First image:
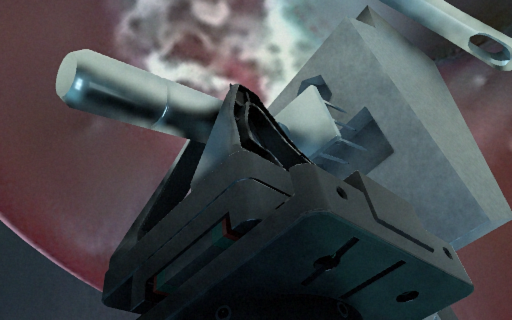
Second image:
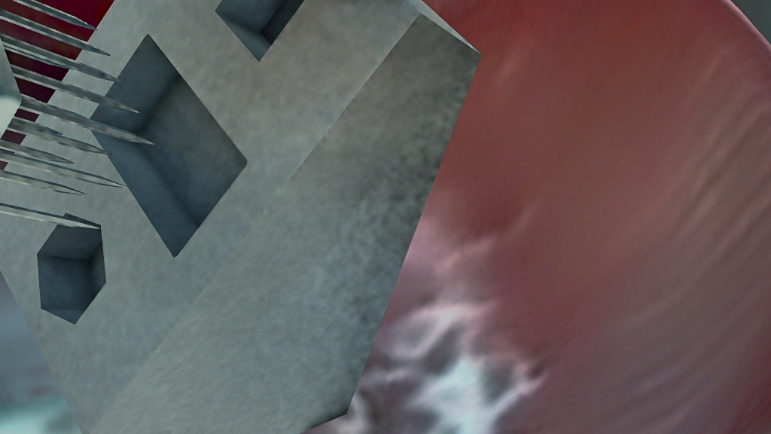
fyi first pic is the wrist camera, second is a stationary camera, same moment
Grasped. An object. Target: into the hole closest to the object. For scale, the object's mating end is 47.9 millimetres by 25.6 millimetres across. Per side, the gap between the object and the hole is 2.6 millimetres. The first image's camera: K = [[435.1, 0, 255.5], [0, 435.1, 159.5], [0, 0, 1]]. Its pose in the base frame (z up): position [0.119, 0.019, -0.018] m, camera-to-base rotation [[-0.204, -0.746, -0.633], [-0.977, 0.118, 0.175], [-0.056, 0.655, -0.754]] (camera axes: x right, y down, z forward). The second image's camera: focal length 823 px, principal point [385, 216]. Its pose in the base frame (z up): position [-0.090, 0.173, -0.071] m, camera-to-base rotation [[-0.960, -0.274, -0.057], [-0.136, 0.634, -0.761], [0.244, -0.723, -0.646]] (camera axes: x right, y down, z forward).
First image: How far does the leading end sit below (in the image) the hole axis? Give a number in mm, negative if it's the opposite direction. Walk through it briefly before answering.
Leading end at [322, 157], hole at [345, 158]
Gap along the axis ≈ 19.0 mm
Pushed straight in, it lands at [345, 158]
Its miss has a component of 0.4 px toward the bottom of the picture
Scale that way ≈ 1.81 px/mm
Offset = 0.4 / 1.81 = 0.2 mm
So: 0.2
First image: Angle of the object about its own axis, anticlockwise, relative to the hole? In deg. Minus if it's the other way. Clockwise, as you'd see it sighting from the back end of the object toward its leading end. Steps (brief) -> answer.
Across its leading end, its midline runs from [291, 180] to [357, 130]
Matched to the hole, that would run from [291, 181] to [357, 130]
So it's rolled about 1° clockwise
So: -1
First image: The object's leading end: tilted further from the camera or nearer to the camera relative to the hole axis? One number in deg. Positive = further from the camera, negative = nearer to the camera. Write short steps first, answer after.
Leading end at [322, 157]
50 mm back along its center line: [258, 136]
If it were straight, that would be at [249, 151]
The difference has a component of 6.2 px nearer to the camera
At about 1.45 px/mm, that's 6.2 / 1.45 = 4.3 mm
Its back end leans asin(4.3 / 50) = 5° that way, so its leading end points further from the camera
So: 5
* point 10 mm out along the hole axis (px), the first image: [333, 157]
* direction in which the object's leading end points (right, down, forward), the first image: [0.68, 0.18, 0.71]
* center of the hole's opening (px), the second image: [160, 141]
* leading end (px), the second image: [98, 123]
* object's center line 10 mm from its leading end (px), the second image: [56, 111]
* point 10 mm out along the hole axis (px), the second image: [128, 132]
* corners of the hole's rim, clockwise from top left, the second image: [147, 32], [248, 162], [174, 259], [86, 123]
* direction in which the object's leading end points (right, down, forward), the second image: [0.65, 0.20, 0.73]
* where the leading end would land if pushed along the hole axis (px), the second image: [161, 141]
